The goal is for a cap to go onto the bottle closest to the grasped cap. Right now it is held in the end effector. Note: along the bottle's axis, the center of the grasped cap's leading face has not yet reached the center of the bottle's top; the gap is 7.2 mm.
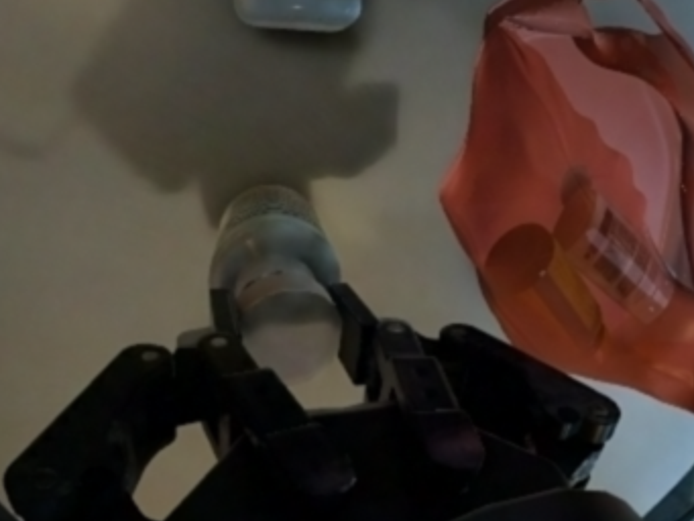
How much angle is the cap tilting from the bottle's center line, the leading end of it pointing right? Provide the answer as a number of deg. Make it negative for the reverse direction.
-8
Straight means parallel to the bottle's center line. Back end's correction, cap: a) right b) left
b
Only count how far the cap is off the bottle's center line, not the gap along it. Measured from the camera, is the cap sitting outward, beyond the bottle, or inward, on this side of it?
Outward
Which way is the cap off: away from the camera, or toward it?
away
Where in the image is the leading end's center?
(281, 322)
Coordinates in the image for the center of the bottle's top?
(277, 309)
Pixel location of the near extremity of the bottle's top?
(273, 271)
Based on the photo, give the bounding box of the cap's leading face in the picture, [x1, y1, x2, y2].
[226, 272, 333, 367]
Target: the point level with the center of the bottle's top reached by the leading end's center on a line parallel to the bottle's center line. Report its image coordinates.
(280, 313)
